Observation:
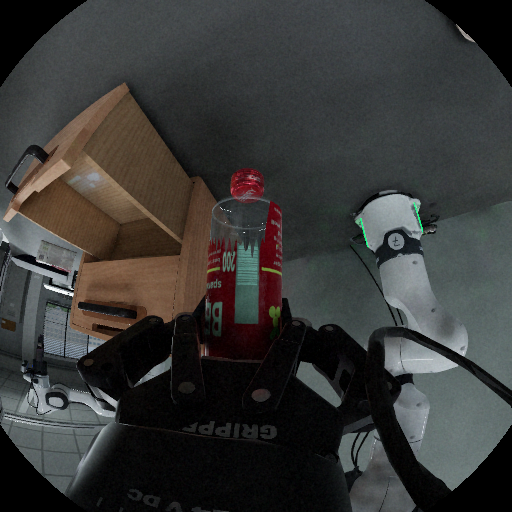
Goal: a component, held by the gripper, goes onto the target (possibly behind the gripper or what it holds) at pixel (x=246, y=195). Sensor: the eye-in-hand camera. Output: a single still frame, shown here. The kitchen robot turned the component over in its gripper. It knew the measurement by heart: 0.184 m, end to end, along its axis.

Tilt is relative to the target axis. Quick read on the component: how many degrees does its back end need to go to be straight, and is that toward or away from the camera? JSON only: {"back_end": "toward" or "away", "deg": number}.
{"back_end": "toward", "deg": 4.7}
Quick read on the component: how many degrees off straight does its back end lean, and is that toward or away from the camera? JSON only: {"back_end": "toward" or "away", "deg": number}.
{"back_end": "away", "deg": 4.7}
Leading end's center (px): [246, 210]
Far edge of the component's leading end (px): [246, 223]
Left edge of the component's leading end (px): [215, 209]
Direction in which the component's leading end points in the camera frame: [0.02, -0.96, 0.29]
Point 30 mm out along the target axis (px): [245, 227]
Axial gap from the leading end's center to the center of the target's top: 14 mm
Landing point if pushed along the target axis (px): [247, 195]
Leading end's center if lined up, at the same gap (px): [246, 209]
